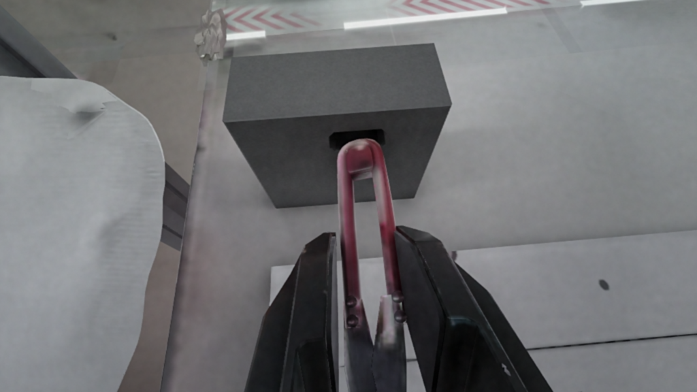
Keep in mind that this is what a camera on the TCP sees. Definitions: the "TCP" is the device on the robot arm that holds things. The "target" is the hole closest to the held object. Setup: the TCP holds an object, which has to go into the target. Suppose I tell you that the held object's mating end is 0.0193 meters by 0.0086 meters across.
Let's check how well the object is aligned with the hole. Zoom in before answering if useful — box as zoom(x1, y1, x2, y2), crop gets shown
zoom(250, 90, 500, 340)
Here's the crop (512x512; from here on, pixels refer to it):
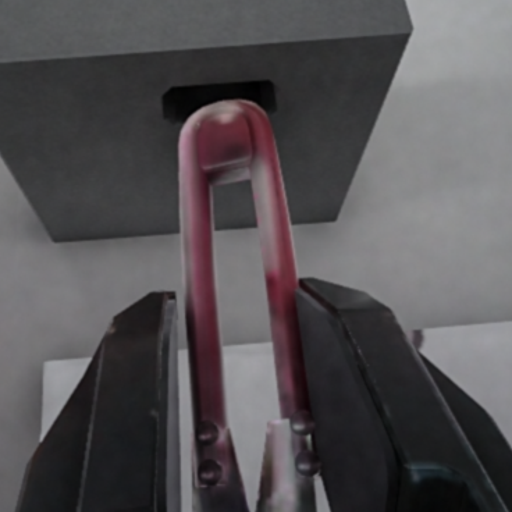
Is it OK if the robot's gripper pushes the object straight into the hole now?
No. Turn the object 13° clockwise, as seen from its tail end. Then push it straight in.
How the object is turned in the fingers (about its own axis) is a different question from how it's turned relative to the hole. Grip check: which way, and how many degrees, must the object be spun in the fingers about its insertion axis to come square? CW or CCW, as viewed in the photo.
CW 13°
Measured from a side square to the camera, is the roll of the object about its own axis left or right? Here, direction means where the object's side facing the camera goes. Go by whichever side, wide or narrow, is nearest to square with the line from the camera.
left
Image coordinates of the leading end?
x=224, y=108
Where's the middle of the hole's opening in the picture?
x=220, y=104
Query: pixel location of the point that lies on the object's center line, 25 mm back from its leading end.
x=233, y=215
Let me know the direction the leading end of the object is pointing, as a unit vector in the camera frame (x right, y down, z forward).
[-0.06, -0.89, 0.46]
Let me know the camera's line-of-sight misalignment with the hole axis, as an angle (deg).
53°
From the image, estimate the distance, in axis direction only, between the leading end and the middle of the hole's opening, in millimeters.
1.2 mm
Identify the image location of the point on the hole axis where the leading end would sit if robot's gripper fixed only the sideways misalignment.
x=220, y=108
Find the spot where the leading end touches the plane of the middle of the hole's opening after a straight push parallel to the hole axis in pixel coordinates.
x=223, y=103
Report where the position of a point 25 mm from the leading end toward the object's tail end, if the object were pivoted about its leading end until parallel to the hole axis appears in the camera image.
x=235, y=216
